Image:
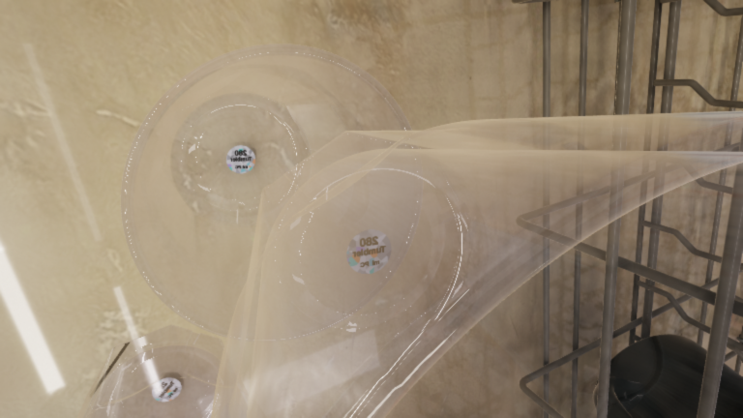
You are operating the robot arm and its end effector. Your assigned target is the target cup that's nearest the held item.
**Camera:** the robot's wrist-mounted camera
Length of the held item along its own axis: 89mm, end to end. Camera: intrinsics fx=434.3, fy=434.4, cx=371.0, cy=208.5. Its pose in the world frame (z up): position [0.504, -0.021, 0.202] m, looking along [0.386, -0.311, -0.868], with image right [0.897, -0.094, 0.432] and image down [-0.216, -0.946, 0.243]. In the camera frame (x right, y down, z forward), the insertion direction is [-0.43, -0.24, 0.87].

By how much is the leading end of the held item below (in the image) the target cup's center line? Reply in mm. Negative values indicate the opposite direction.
+11
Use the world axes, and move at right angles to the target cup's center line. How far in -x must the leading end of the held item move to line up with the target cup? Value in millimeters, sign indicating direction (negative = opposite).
+15
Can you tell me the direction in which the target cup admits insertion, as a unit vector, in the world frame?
[0.00, 0.00, -1.00]
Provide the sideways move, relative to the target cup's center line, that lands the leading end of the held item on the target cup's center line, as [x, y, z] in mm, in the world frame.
[-14.6, 12.8, 0.0]
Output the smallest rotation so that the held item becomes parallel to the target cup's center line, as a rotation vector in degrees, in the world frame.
[0, 7, 0]
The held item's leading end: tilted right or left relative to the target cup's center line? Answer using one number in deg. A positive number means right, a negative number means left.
+7
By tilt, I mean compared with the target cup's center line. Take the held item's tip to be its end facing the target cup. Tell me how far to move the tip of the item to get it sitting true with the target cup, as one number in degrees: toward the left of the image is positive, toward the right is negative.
7°
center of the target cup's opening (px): (295, 205)
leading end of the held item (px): (365, 248)
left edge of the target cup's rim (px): (133, 223)
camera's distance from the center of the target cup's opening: 12.1 cm
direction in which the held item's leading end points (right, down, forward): [-0.32, -0.26, 0.91]
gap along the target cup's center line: 11 mm
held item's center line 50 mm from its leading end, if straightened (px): (487, 340)
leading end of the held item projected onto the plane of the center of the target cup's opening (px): (349, 235)
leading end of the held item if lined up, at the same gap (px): (308, 215)
